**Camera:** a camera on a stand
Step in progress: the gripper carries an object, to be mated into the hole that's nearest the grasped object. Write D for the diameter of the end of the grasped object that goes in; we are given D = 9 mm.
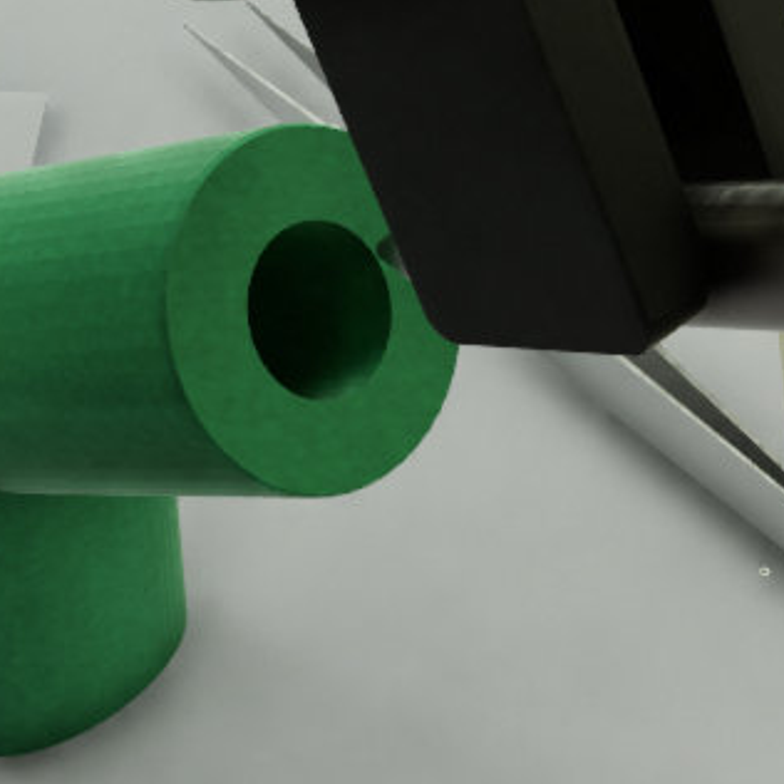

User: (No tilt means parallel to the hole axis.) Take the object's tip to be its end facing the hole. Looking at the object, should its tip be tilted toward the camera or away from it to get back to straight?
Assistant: toward

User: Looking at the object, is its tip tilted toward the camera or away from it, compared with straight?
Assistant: away

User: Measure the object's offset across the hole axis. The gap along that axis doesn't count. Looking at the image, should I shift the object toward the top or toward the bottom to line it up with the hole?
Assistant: Shift it toward the bottom of the image.

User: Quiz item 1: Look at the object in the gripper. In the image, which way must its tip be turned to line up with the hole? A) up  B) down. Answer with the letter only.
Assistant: B

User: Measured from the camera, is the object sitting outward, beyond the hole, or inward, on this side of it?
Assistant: Inward
